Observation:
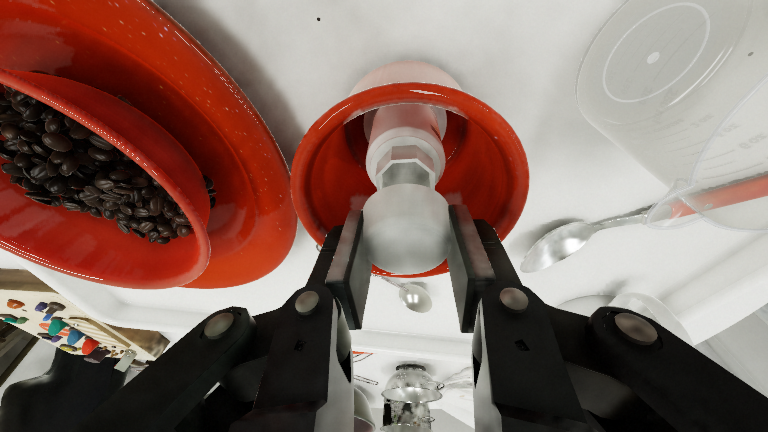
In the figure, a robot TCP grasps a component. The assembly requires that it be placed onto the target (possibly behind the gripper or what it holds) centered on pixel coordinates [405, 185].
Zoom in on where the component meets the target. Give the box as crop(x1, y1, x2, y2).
crop(320, 100, 500, 280)
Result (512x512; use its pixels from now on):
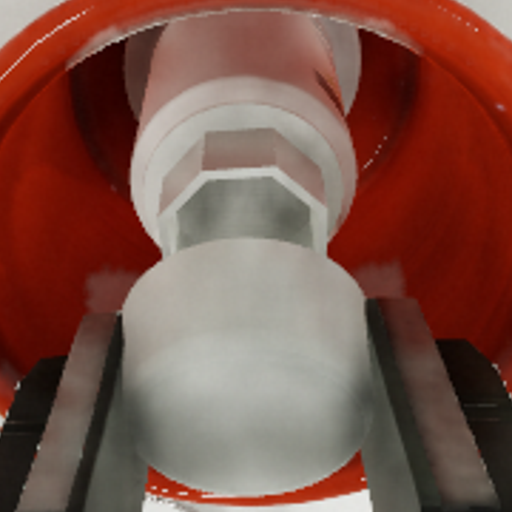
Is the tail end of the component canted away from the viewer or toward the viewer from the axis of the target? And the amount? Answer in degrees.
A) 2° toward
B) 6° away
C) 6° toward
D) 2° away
B
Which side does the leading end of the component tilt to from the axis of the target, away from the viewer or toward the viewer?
toward
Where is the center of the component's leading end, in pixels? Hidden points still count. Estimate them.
(243, 333)
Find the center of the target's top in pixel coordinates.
(244, 244)
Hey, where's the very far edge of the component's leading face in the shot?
(244, 408)
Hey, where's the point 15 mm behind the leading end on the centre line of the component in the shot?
(245, 428)
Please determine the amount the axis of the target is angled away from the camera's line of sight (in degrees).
34°
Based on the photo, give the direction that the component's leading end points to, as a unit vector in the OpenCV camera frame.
[0.04, -0.73, 0.68]
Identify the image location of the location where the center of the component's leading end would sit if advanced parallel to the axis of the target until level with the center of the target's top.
(242, 252)
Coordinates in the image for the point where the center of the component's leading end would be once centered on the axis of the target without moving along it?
(245, 324)
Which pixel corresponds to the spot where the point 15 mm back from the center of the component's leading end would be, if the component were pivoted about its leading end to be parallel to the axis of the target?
(244, 419)
